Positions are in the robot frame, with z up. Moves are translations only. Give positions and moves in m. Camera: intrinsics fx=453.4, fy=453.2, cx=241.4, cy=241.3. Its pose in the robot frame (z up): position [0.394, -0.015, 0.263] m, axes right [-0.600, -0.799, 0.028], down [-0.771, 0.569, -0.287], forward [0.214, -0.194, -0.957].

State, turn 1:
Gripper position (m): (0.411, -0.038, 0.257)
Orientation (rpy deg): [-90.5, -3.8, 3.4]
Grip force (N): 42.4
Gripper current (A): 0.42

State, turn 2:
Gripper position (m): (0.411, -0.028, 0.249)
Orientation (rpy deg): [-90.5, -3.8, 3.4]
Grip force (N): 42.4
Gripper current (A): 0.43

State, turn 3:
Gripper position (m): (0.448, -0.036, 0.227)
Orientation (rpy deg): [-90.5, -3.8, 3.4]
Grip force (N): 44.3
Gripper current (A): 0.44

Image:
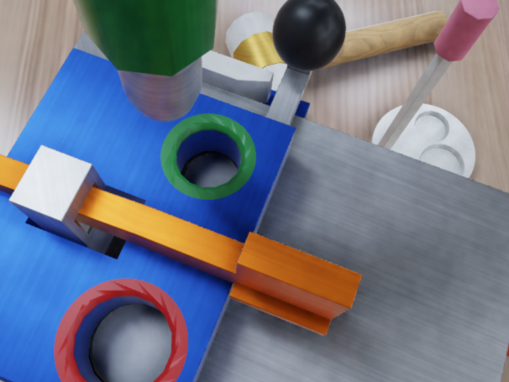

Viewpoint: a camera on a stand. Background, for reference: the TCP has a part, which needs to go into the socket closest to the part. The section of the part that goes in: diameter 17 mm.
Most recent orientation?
[-90.5, -3.8, 3.4]
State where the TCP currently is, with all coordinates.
(0.448, -0.036, 0.227)
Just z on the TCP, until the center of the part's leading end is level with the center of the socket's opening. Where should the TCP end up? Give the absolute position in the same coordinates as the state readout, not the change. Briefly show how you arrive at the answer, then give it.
Now at (0.448, -0.036, 0.227)
Move by (0.000, 0.000, -0.027)
x: 0.448 + 0.000 = 0.448
y: -0.036 + 0.000 = -0.036
z: 0.227 - 0.027 = 0.200
=> (0.448, -0.036, 0.200)
